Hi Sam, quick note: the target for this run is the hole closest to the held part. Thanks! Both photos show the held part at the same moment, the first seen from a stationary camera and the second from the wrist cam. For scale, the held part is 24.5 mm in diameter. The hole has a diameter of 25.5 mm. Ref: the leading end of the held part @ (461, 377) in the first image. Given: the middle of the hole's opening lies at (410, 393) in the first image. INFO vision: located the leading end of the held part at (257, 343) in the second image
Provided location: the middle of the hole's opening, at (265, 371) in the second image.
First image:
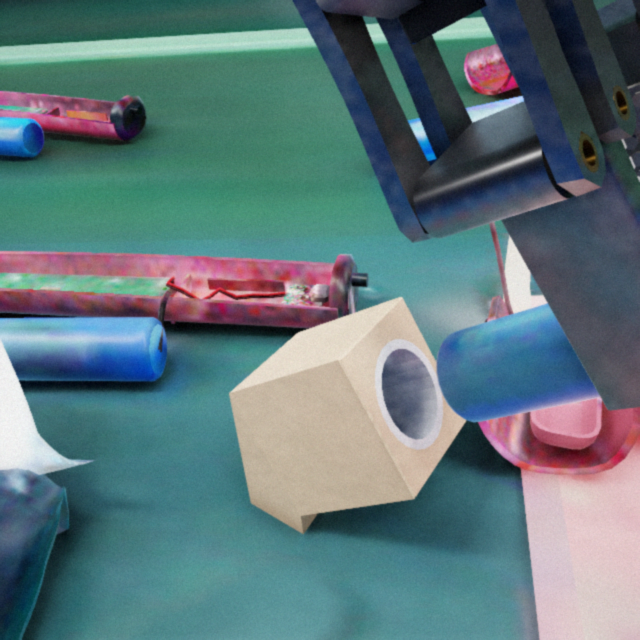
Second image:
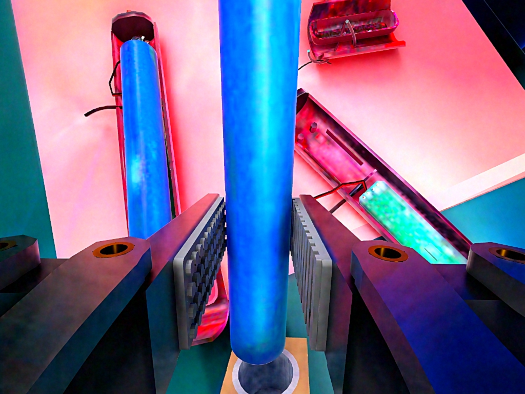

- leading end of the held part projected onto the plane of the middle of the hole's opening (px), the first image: (414, 389)
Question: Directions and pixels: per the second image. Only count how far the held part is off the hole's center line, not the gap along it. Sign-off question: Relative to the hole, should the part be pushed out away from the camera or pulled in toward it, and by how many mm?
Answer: In toward the camera, 0.8 mm
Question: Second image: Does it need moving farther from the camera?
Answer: No.
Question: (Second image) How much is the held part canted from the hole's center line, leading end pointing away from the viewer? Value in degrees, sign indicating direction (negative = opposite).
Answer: 3
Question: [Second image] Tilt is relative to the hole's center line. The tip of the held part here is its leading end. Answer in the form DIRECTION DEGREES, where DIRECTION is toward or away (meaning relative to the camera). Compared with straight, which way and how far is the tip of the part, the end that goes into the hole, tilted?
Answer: away 3
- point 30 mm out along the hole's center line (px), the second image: (261, 317)
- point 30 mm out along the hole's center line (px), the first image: (505, 369)
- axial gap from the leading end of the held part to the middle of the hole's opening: 15.6 mm
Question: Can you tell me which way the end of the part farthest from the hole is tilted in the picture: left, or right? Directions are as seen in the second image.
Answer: Right
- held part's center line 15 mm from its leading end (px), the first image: (508, 365)
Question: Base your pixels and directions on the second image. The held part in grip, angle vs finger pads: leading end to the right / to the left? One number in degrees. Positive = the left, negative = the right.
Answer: 0
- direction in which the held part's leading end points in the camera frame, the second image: [-0.01, 0.95, 0.31]
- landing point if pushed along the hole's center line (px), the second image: (260, 370)
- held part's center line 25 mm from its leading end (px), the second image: (258, 297)
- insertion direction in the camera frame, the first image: [-0.73, 0.26, 0.63]
